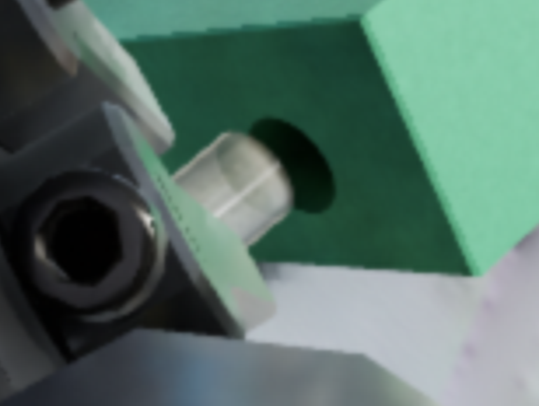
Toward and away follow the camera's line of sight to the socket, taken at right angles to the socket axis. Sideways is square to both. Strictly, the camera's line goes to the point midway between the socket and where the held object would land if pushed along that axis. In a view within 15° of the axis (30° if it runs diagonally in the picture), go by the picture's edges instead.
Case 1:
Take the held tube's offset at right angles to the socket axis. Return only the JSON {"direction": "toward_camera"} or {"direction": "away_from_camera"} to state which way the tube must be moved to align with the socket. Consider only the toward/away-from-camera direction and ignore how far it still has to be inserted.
{"direction": "toward_camera"}
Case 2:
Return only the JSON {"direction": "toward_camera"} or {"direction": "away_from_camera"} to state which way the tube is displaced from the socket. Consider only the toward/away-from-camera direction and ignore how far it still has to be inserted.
{"direction": "away_from_camera"}
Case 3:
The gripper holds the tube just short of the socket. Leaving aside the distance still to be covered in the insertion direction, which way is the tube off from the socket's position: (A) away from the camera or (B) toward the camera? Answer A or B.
A
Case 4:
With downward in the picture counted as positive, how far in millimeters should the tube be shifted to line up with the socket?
+1.7 mm
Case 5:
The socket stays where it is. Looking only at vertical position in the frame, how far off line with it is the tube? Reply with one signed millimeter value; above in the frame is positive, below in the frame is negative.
+1.7 mm
